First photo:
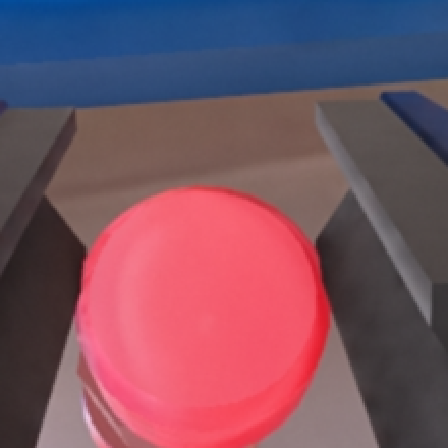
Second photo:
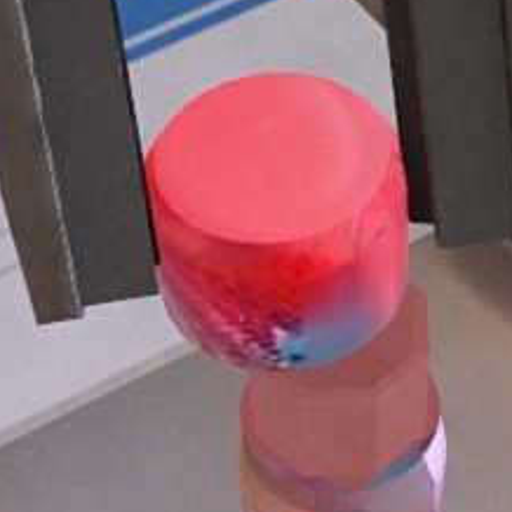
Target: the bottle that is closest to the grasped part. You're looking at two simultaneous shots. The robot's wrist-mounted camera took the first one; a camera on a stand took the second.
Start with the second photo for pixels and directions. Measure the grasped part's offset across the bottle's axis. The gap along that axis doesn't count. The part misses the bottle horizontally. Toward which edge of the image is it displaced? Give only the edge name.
left

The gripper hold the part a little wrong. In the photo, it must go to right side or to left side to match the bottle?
Right side

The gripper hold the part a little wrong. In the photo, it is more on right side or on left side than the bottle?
Left side

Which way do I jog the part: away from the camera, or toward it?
toward

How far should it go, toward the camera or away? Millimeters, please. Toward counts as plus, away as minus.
+1 mm
